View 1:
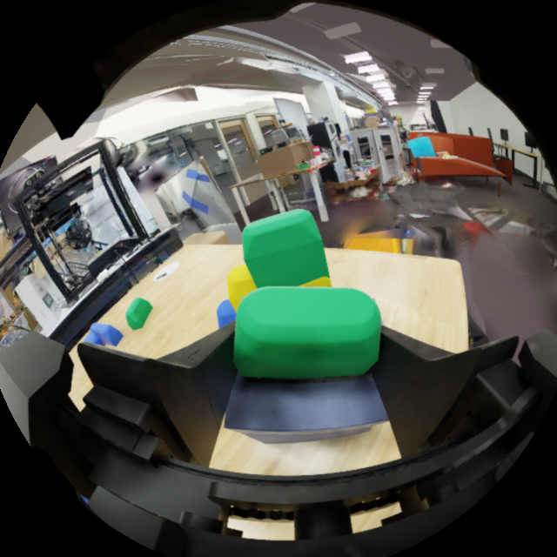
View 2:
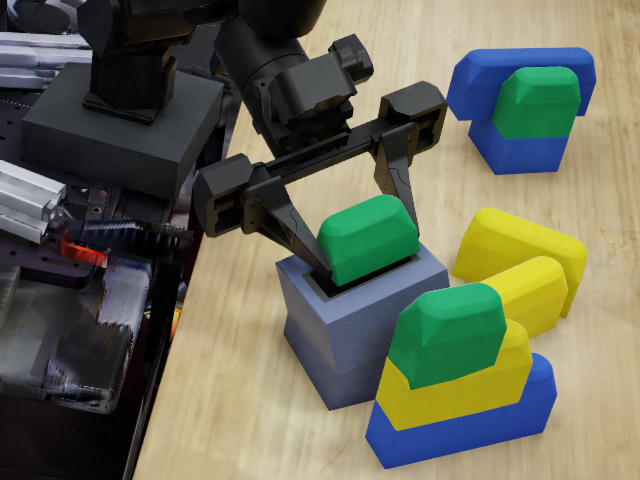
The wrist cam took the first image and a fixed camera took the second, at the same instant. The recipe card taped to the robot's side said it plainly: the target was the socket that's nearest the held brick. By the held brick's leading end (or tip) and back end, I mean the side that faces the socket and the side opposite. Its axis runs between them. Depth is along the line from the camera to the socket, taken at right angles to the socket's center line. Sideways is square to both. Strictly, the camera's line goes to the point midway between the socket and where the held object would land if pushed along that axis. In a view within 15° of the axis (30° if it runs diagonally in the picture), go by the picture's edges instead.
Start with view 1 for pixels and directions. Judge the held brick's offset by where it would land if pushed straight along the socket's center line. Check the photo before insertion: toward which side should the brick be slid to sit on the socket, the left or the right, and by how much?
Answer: The right, 7.3 mm

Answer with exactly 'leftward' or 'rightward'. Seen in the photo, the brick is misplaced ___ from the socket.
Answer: leftward

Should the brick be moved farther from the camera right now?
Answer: Yes

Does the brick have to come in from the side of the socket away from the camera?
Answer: No

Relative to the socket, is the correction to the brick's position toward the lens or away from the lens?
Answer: Away from the lens
